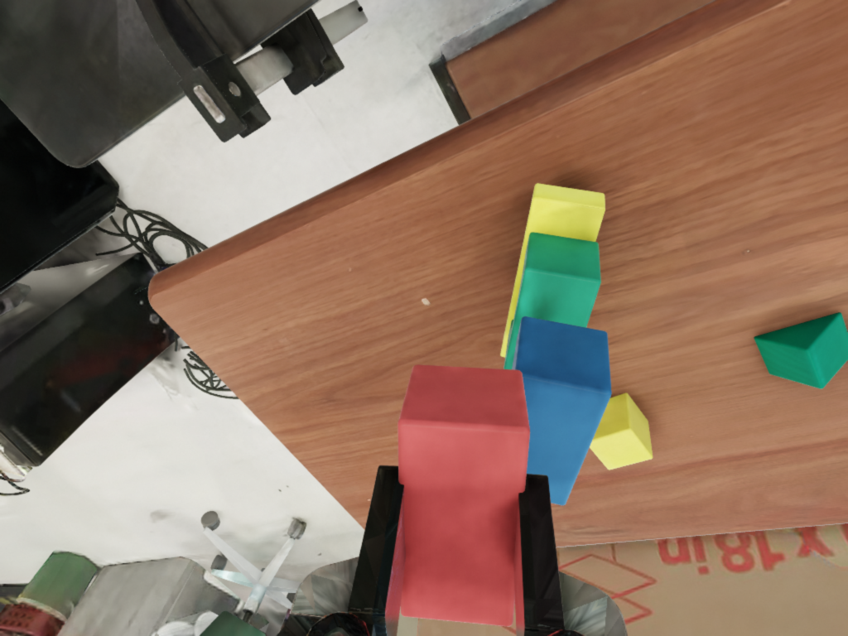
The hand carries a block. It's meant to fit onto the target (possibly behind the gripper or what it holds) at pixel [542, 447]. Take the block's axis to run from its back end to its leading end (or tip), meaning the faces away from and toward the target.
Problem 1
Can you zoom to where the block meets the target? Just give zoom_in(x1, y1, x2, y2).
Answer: zoom_in(150, 146, 640, 636)
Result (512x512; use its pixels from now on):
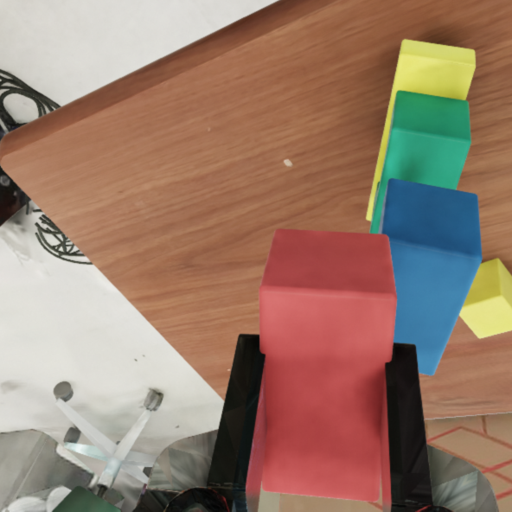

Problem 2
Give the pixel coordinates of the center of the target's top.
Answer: [410, 315]

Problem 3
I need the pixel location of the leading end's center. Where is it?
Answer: [327, 326]

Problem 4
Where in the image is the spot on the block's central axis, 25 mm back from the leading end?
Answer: [323, 390]

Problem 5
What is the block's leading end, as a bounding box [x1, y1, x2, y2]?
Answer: [274, 226, 389, 415]

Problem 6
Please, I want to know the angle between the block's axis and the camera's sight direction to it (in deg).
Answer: 36°

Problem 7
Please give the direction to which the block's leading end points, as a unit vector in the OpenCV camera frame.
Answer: [0.11, -0.37, 0.92]

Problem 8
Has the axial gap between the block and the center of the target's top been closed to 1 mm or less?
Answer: no

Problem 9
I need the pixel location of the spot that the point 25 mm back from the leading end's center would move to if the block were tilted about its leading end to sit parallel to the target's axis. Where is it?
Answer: [311, 410]

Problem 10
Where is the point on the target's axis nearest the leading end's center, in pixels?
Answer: [406, 373]

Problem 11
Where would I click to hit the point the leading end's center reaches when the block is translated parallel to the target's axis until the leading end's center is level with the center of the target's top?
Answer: [338, 271]

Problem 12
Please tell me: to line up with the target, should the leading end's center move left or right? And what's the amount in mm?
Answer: right, 23.3 mm

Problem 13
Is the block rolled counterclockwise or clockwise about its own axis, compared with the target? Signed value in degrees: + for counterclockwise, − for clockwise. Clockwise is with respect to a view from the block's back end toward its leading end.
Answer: 6

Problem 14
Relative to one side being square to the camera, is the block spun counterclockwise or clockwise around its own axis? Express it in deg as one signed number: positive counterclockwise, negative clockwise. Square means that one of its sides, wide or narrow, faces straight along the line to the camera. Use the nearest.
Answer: 1

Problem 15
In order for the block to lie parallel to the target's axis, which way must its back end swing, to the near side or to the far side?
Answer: far side

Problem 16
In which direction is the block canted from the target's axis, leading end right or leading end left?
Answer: left

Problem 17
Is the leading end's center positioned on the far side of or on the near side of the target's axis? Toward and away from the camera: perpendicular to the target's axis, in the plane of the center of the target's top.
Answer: near side
